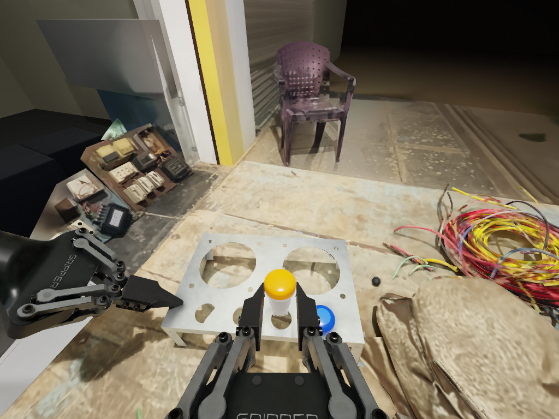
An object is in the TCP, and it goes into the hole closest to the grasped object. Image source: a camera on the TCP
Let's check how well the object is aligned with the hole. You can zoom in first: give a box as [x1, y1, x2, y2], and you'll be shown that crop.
[230, 280, 330, 380]
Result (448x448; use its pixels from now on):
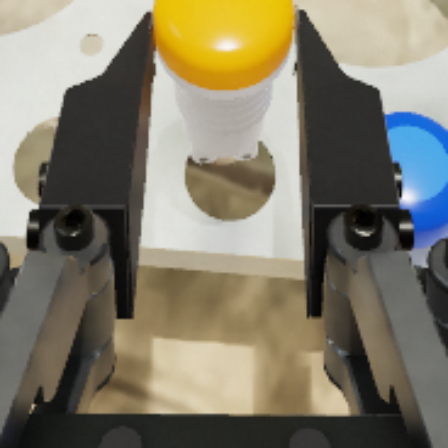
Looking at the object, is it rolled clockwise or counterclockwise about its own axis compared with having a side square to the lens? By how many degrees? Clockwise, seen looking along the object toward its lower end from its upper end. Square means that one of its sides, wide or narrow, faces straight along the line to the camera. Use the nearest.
4.9° counterclockwise
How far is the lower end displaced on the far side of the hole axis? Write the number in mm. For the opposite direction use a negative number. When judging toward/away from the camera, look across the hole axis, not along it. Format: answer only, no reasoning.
-2.7
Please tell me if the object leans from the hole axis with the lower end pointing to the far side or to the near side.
near side
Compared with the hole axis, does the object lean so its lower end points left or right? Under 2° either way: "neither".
neither
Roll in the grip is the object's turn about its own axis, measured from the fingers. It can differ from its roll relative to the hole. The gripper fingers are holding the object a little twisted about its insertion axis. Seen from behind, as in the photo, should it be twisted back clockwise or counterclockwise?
Clockwise
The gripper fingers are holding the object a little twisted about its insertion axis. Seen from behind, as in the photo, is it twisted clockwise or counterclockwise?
Counterclockwise
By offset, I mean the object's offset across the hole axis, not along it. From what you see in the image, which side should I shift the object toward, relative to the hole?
The right
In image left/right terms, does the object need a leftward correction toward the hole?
No
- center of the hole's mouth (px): [230, 173]
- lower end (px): [222, 139]
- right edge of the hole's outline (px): [276, 173]
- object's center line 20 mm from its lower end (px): [223, 87]
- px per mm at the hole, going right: 4.3
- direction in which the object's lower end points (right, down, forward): [0.00, 0.80, 0.60]
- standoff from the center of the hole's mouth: 21.9 mm
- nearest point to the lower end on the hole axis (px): [229, 128]
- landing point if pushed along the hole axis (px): [223, 185]
